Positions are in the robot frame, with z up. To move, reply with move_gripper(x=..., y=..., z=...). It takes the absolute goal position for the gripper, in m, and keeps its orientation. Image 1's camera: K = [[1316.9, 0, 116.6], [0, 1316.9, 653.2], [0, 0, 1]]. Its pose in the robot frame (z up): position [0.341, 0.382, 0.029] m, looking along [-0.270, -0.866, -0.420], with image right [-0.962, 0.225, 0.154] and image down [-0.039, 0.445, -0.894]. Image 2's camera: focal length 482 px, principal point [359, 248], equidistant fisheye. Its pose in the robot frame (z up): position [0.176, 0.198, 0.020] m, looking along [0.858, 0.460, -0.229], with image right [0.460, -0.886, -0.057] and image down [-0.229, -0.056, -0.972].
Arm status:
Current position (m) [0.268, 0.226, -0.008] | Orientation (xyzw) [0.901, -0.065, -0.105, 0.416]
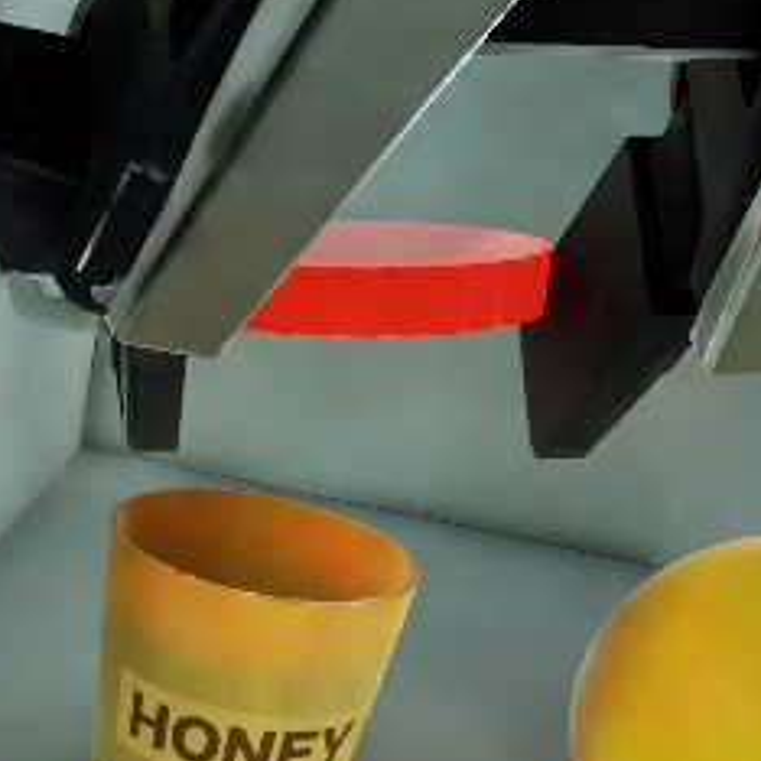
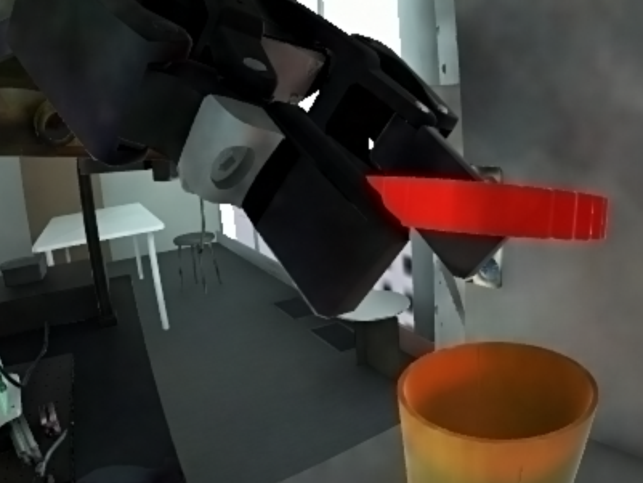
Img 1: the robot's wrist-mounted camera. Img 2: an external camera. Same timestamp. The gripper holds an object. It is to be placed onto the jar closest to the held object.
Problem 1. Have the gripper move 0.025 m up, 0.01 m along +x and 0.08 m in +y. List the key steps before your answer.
Now at [0.268, 0.226, -0.008]
Move by [0.010, 0.080, 0.025]
x: 0.268 + 0.010 = 0.278
y: 0.226 + 0.080 = 0.306
z: -0.008 + 0.025 = 0.017
Final answer: move_gripper(x=0.278, y=0.306, z=0.017)
